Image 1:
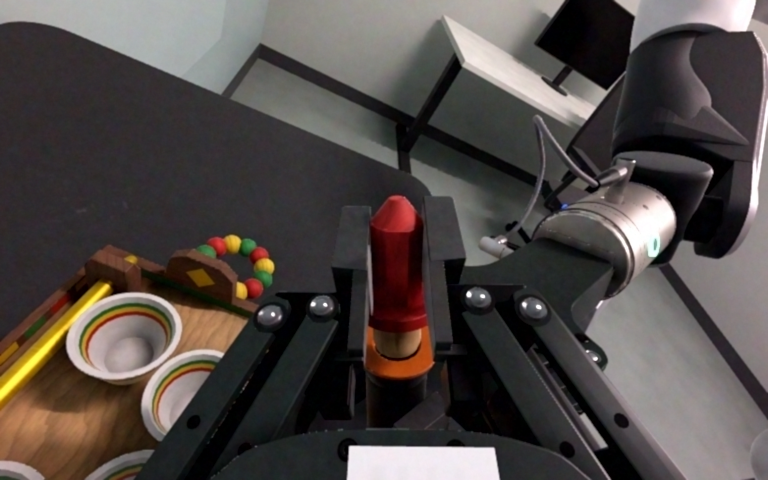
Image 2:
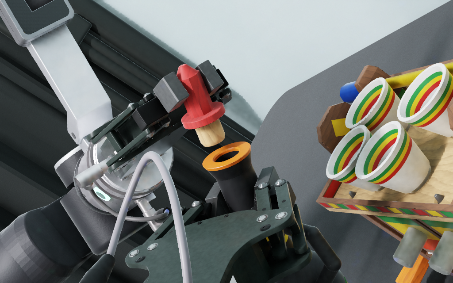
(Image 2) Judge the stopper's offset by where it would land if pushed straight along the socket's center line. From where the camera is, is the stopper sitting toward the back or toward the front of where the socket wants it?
back
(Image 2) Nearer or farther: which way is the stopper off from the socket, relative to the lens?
Farther
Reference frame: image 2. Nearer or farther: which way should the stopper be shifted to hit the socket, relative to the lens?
Nearer
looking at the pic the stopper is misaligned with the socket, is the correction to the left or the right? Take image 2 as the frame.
to the right
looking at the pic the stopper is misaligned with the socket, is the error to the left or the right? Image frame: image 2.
to the left
